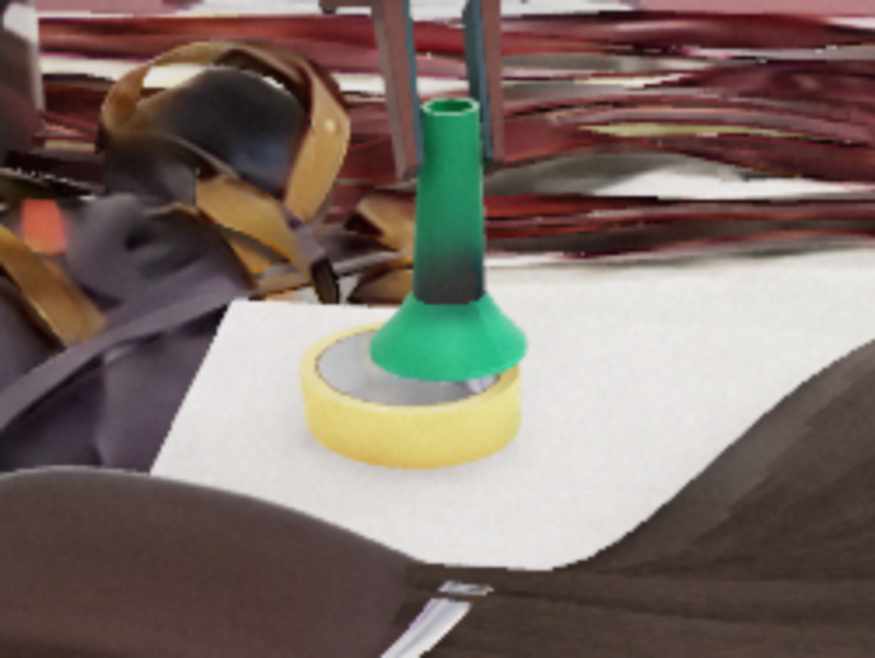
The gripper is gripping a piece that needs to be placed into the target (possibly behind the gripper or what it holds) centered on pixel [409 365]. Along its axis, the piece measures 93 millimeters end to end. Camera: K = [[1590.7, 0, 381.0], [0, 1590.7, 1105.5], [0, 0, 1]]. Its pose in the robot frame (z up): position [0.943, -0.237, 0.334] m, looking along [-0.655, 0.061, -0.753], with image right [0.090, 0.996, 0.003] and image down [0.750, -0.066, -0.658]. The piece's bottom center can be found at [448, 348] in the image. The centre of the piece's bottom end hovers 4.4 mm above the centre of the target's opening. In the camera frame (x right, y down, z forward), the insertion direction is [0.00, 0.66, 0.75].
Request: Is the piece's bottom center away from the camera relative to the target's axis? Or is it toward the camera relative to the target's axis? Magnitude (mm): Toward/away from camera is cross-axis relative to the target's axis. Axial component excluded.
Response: Can't tell exactly from this view: probably between 1 mm away and 16 mm away. A closer look or another angle would help.
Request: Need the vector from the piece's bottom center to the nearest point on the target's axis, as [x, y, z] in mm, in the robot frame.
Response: [5.7, -17.5, 0.0]
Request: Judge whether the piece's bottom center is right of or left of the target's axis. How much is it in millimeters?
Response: right, 17 mm
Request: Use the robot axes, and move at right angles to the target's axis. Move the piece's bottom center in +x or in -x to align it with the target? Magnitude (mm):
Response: Unclear from this view: somewhere between 5 mm -x and 9 mm +x. I'd look again from closer, or from another side.
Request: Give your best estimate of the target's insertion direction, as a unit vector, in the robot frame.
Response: [0.00, 0.00, -1.00]
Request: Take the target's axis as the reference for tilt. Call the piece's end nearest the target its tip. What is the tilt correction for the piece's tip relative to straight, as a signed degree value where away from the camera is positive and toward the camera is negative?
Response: +2°
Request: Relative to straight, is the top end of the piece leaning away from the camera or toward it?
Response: It leans 2 degrees away from the camera.
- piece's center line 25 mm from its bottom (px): [448, 288]
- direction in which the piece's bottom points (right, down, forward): [0.03, 0.69, 0.73]
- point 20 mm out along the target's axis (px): [410, 318]
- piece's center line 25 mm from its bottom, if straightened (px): [450, 288]
